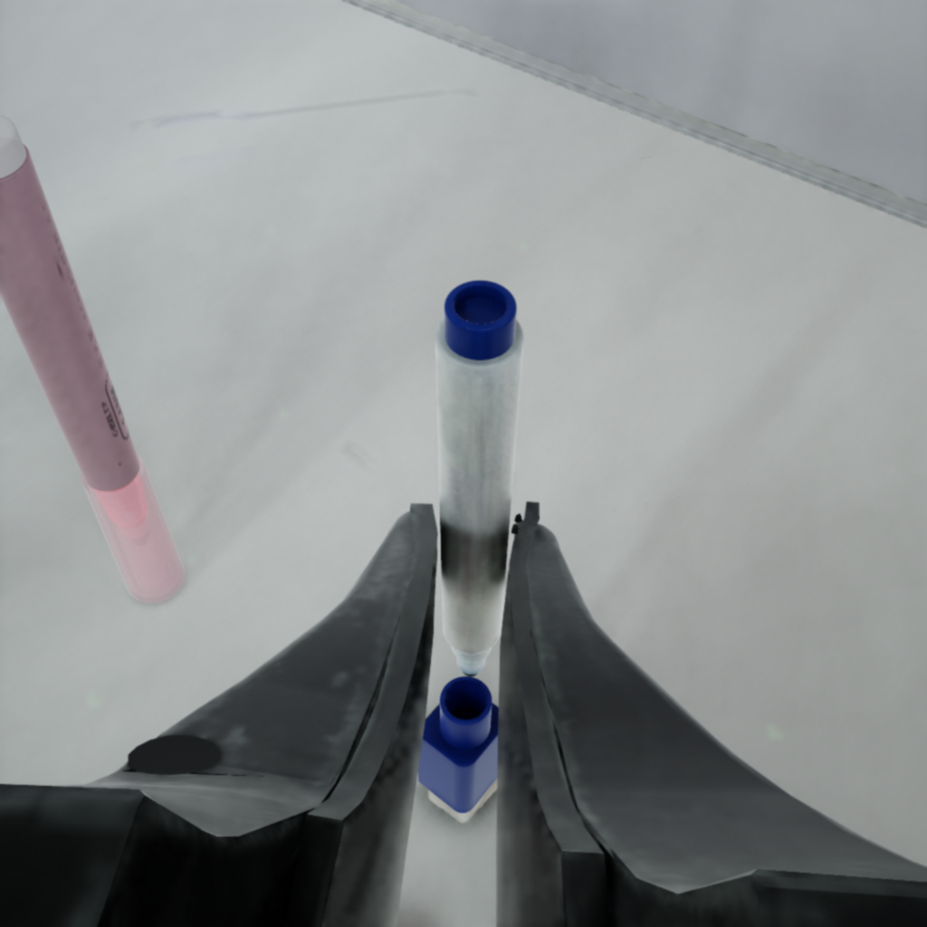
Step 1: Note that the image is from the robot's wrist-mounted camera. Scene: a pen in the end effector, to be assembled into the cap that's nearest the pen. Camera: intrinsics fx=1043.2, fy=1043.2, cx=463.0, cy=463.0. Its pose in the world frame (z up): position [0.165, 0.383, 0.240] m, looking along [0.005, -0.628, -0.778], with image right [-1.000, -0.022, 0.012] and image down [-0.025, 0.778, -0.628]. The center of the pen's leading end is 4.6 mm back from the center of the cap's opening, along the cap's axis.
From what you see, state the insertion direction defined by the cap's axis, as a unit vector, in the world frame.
[0.00, 0.00, -1.00]
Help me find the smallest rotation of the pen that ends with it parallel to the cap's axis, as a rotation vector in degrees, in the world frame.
[2, 0, 0]
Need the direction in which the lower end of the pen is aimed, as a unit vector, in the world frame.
[0.00, -0.04, -1.00]
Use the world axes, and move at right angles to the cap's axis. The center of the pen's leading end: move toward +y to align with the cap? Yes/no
yes
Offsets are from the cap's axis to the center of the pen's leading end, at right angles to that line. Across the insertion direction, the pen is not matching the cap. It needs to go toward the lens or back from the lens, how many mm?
Toward the lens, 3.0 mm.
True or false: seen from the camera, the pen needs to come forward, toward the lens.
True
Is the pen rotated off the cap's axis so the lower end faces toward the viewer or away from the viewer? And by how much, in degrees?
away, 2 deg
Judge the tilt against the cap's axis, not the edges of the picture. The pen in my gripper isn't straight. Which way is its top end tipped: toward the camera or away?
Toward the camera.
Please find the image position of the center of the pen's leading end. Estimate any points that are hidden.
[470, 670]
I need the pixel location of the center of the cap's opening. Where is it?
[465, 699]
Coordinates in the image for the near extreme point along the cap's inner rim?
[465, 719]
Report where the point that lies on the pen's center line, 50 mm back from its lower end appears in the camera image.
[475, 504]
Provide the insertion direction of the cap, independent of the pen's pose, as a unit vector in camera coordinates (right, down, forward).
[-0.01, 0.63, 0.78]
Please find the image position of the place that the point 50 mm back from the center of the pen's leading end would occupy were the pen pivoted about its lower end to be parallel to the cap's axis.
[477, 492]
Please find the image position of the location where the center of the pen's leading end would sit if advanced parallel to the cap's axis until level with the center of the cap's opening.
[470, 683]
